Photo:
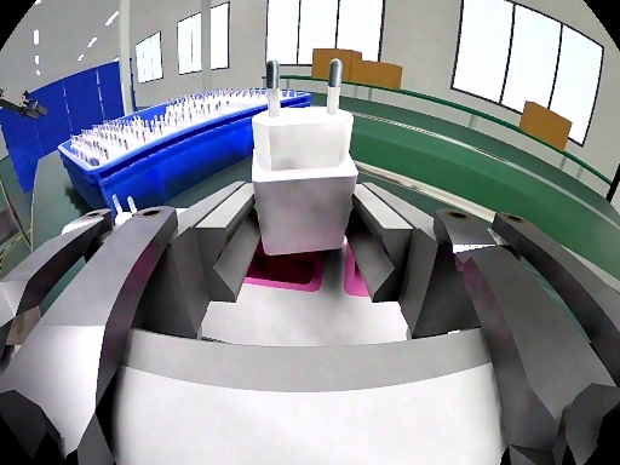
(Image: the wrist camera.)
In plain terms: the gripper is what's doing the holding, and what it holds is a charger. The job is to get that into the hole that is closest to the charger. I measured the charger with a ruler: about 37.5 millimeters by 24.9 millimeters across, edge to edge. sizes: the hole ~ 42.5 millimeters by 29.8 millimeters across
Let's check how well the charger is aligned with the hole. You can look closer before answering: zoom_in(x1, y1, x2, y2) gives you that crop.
zoom_in(140, 10, 520, 390)
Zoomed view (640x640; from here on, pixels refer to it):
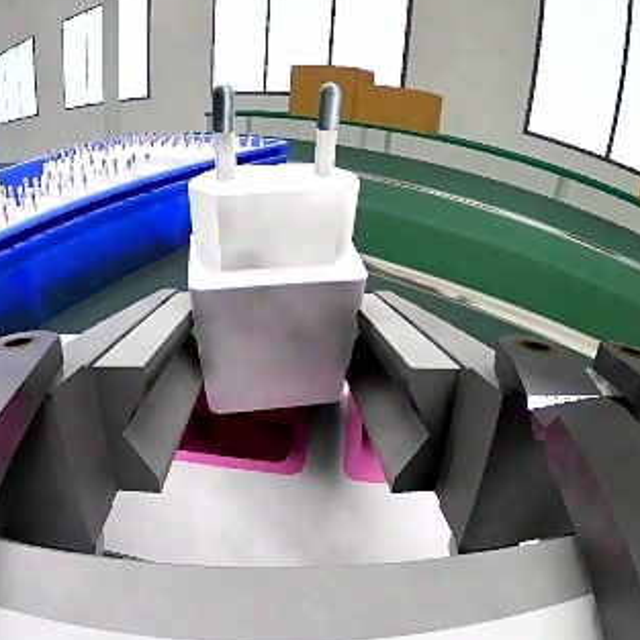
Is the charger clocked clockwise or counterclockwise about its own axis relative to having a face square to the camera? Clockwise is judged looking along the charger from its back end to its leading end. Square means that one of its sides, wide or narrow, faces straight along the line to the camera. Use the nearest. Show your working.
Across its leading end, its midline runs from [208, 381] to [334, 369]
Square to the camera, that would run from [208, 374] to [336, 376]
So it's rolled about 8° counterclockwise
So: Counterclockwise
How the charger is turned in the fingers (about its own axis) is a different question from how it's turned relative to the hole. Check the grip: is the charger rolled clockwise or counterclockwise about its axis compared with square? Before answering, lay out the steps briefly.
Across its leading end, its midline runs from [208, 381] to [334, 369]
Square in the fingers, that would run from [208, 374] to [336, 376]
So it's rolled about 8° counterclockwise
So: Counterclockwise
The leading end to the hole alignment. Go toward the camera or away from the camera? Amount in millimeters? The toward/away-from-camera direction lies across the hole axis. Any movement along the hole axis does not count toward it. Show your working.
Leading end at [272, 375], hole at [224, 409]
Gap along the axis ≈ 7.9 mm
Pushed straight in, it lands at [274, 389]
Its miss has a component of 8.5 px away from the camera
Scale that way ≈ 2.83 px/mm
Offset = 8.5 / 2.83 = 3.0 mm
So: Toward, 3.0 mm
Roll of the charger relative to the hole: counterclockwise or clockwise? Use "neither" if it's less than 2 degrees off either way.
Counterclockwise
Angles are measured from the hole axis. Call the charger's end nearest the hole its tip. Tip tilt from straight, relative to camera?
7° toward the camera.
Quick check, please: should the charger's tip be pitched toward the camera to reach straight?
No
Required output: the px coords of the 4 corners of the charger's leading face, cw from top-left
[207, 350], [326, 340], [344, 402], [209, 416]
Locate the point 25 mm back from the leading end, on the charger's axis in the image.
[273, 309]
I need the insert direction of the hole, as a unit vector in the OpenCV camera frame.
[0.04, 0.54, 0.84]
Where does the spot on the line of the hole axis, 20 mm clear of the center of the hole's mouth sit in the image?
[211, 374]
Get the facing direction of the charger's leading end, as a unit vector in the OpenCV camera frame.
[-0.03, 0.65, 0.76]
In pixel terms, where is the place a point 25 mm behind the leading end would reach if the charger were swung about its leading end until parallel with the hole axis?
[264, 319]
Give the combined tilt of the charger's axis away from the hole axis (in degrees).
9 degrees
